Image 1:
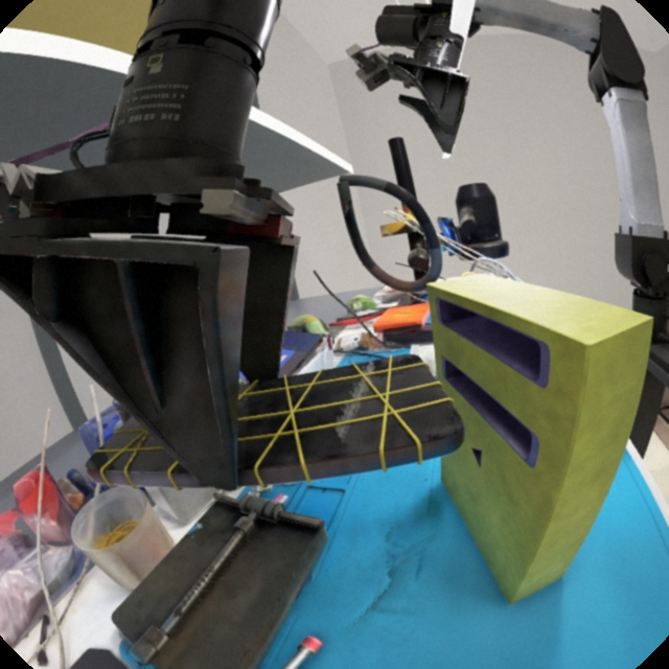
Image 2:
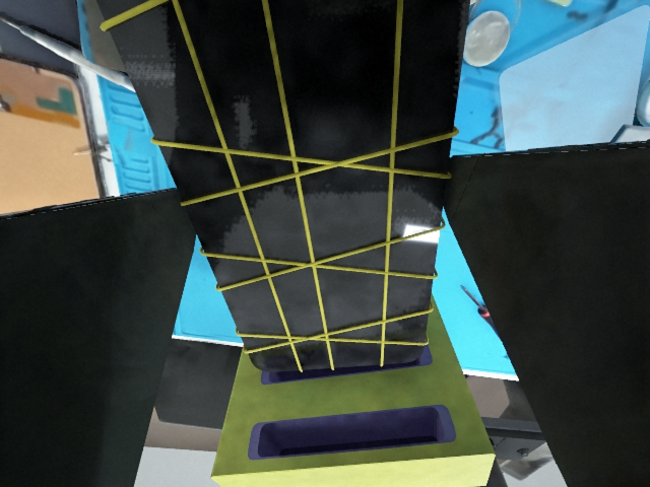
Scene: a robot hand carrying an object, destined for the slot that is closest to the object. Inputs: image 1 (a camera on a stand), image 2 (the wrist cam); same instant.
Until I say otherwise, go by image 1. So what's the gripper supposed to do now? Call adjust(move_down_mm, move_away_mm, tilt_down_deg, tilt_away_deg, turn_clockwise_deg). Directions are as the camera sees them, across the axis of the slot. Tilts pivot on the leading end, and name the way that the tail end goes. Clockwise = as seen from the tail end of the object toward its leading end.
adjust(9.7, 6.1, 3, -5, 0)
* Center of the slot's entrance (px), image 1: [479, 400]
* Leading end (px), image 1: [441, 389]
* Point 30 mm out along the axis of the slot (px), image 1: [418, 418]
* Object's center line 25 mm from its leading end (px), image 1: [384, 401]
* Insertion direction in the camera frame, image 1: [0.98, -0.22, 0.03]
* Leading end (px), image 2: [338, 361]
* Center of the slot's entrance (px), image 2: [343, 362]
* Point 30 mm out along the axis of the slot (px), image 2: [332, 325]
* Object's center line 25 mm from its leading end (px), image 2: [332, 325]
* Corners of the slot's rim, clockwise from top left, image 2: [271, 359], [418, 341], [424, 364], [267, 383]
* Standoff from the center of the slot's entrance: 18.6 mm
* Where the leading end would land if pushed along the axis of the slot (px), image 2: [344, 382]
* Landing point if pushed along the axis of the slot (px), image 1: [479, 377]
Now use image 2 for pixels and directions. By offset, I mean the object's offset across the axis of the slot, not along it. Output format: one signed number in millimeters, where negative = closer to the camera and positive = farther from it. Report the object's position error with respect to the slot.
-11.2
